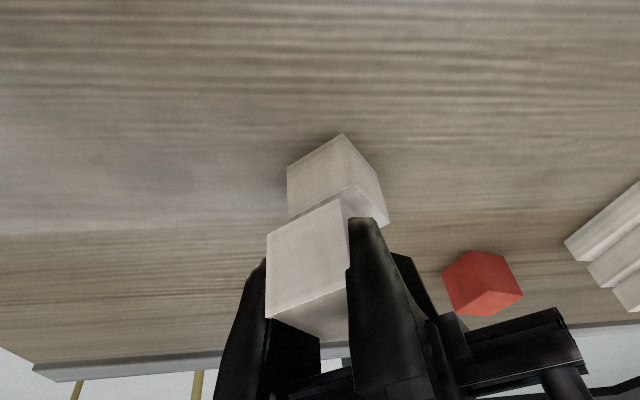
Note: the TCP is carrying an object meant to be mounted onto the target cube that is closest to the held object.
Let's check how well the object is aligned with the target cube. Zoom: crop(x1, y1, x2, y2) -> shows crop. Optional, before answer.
crop(140, 70, 410, 340)
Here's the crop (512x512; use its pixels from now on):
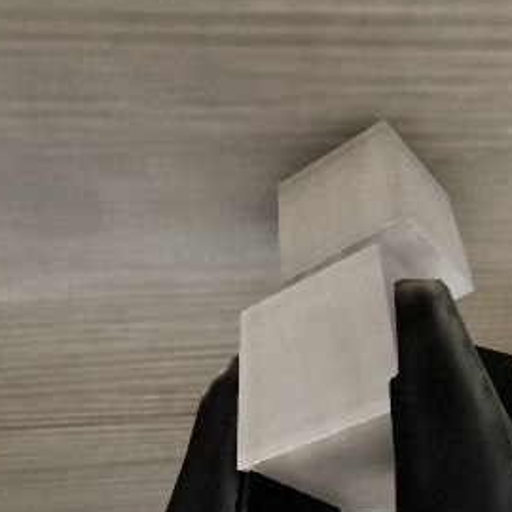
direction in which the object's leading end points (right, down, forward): [-0.08, -0.75, 0.66]
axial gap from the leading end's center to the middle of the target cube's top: 11.1 mm
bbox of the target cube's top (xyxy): [278, 215, 476, 344]
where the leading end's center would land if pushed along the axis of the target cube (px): (347, 268)
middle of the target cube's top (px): (380, 287)
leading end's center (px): (352, 315)
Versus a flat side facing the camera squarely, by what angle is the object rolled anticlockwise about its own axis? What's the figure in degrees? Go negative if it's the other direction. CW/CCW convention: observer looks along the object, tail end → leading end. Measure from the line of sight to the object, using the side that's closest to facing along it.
30
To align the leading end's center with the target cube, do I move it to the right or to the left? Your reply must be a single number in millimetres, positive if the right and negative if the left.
6.0
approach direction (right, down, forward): [-0.09, -0.74, 0.67]
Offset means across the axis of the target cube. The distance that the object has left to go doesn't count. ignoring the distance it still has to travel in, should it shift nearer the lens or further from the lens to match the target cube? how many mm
further from the lens, 7.2 mm
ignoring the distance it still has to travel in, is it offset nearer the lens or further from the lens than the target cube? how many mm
nearer the lens, 7.2 mm
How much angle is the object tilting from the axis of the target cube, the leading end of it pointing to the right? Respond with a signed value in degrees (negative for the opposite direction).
0
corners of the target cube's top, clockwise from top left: (278, 283), (405, 215), (476, 290), (361, 344)
